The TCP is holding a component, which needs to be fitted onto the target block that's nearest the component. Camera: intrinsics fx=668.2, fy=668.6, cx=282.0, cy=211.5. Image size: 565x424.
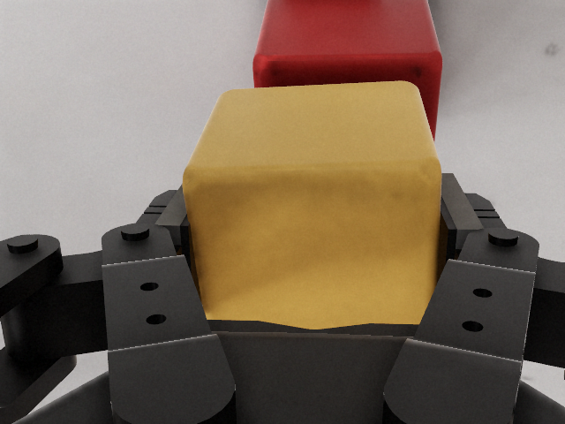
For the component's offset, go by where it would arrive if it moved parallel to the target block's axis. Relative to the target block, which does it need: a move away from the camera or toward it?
toward

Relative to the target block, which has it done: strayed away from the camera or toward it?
away

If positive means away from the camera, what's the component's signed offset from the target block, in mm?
+2 mm

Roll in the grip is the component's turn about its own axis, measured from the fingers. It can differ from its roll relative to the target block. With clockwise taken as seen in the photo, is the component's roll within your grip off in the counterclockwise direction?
Yes

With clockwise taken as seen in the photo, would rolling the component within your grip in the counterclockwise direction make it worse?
Yes

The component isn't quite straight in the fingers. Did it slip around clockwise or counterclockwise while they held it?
It slipped around counterclockwise, 3 degrees.

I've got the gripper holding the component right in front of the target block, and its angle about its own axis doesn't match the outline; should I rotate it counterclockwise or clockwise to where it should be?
Rotate it 2° clockwise.

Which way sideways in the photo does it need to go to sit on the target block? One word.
right

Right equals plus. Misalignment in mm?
-6 mm

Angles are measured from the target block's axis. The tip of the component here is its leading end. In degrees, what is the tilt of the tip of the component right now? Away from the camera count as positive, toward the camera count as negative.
+9°

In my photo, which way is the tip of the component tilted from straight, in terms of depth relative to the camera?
Away from the camera

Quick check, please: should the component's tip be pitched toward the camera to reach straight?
Yes
